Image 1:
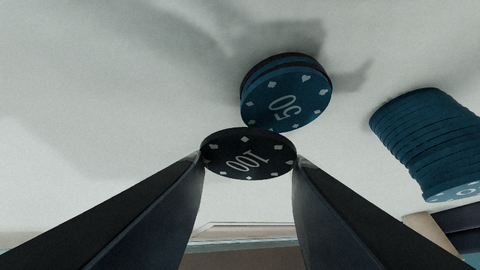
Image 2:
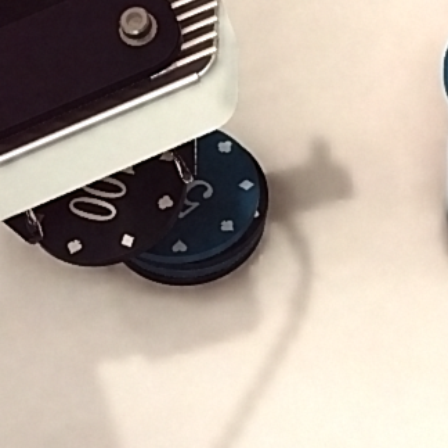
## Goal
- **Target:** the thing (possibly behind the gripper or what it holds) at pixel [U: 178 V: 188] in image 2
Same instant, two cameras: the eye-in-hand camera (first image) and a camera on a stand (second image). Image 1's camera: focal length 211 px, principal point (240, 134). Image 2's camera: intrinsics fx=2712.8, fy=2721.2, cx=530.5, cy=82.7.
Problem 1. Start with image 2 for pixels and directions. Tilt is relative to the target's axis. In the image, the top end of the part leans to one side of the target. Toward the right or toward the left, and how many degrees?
Toward the left, 10.1°
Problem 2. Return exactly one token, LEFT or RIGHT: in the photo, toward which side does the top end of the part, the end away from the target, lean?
LEFT
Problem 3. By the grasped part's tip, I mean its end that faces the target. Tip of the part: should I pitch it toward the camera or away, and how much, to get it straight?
Toward, 1.8°
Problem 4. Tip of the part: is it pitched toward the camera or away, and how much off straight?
Away, 1.8°
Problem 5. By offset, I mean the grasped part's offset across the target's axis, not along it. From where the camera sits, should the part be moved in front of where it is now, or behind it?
behind
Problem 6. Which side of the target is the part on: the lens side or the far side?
the lens side
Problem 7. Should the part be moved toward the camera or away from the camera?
away from the camera
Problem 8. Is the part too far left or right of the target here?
left
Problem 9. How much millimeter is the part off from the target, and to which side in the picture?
17.0 mm to the left
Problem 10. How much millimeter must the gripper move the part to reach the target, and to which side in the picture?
17.0 mm to the right
